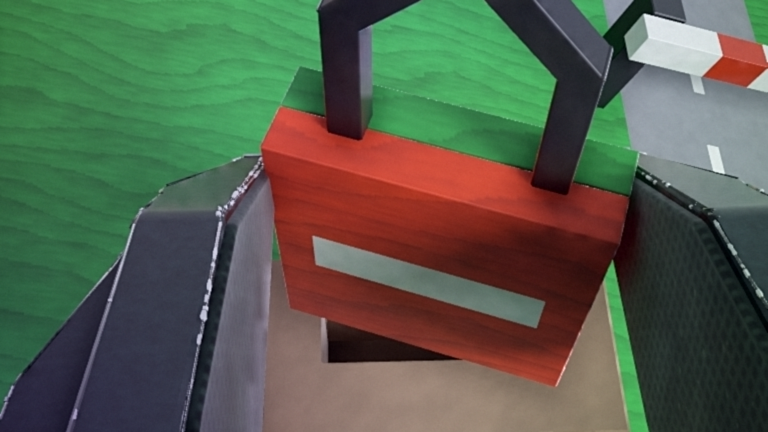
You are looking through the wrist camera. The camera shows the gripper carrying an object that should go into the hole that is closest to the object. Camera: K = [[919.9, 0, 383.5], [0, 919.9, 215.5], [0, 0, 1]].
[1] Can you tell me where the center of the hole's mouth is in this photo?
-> x=442, y=321

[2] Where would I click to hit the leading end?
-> x=431, y=309

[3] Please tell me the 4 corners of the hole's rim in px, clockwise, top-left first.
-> x=321, y=287, x=558, y=282, x=568, y=357, x=321, y=363

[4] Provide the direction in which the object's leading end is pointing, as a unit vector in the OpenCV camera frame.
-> [-0.01, 0.53, 0.85]

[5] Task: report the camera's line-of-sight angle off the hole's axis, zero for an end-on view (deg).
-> 25

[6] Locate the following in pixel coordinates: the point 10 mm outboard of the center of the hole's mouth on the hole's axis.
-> x=446, y=294

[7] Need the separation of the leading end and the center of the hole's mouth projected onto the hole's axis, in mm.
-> 20.8

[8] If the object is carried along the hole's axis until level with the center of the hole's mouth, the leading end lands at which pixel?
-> x=424, y=366

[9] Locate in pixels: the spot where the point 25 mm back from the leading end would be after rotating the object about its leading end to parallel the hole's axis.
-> x=442, y=217

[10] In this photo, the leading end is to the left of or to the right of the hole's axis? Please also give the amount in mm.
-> 1.9 mm left

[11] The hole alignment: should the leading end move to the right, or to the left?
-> Right

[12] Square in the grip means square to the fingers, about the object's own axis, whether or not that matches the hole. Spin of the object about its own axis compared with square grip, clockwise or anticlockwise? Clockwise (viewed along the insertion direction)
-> Clockwise

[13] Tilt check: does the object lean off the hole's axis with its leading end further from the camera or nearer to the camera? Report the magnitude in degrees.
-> 1 degree nearer

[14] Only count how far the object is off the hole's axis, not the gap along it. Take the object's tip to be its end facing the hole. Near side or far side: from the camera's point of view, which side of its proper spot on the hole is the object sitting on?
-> Near side

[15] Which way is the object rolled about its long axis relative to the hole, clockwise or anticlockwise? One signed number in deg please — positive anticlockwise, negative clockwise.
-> -19

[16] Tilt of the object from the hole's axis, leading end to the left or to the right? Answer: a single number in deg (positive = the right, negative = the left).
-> 0

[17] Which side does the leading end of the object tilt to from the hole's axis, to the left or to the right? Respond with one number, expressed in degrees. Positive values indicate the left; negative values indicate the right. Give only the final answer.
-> 0
